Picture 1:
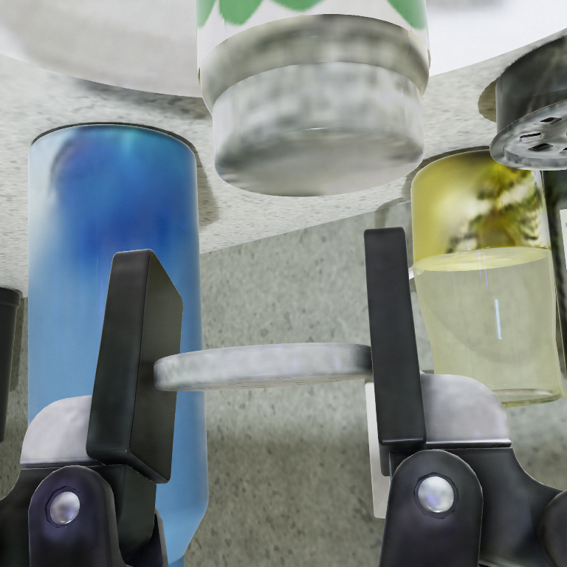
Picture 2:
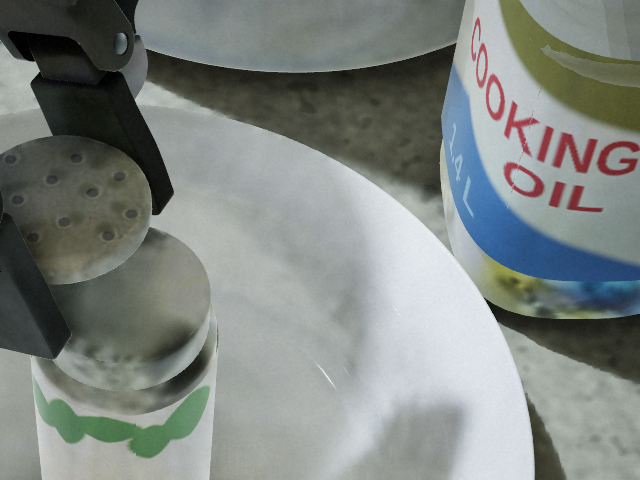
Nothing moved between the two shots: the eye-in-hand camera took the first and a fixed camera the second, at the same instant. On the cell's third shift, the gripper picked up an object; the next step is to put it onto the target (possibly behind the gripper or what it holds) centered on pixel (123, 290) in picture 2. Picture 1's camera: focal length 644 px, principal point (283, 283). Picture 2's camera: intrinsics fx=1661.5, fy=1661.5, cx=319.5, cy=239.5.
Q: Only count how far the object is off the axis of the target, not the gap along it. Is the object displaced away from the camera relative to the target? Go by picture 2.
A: No
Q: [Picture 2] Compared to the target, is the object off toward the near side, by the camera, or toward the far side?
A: Toward the near side, 4.8 mm.
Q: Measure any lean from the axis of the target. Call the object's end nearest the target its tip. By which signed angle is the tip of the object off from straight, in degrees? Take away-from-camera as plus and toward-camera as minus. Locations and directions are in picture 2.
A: -3°
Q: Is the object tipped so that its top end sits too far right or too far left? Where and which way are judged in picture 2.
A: left
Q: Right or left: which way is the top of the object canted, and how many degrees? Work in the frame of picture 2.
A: Left, 2 degrees
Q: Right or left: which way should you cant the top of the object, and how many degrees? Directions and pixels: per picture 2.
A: Right, 2 degrees
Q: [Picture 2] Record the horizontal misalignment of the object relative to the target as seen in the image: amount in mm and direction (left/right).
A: 13.3 mm left
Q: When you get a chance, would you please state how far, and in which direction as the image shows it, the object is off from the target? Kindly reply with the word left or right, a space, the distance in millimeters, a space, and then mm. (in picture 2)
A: left 13.3 mm
